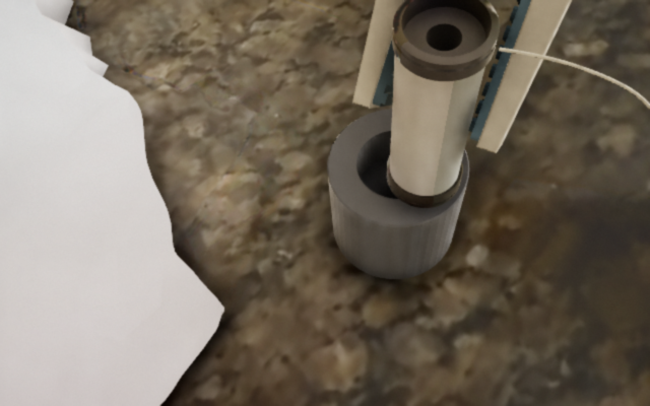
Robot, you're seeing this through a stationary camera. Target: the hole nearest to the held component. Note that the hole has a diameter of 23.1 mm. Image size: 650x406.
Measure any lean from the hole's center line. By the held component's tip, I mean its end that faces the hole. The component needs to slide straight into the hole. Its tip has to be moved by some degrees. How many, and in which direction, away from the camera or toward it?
2 degrees, toward the camera.
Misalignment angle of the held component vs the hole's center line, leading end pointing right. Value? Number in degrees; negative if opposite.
0
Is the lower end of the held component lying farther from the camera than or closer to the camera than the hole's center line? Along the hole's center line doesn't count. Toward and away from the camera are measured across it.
Closer
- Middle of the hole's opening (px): (397, 163)
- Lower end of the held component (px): (423, 177)
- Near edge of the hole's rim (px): (393, 199)
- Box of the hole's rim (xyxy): [356, 130, 439, 198]
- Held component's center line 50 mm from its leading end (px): (442, 53)
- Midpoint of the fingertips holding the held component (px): (434, 111)
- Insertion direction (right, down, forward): [0.06, 0.50, 0.87]
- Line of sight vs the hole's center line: 34°
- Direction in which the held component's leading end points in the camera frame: [0.07, 0.46, 0.88]
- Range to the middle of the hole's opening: 17.1 cm
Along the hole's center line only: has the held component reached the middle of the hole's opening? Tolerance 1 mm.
Yes
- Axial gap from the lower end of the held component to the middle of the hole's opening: 0.3 mm
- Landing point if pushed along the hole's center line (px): (423, 177)
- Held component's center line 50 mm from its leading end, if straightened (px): (443, 46)
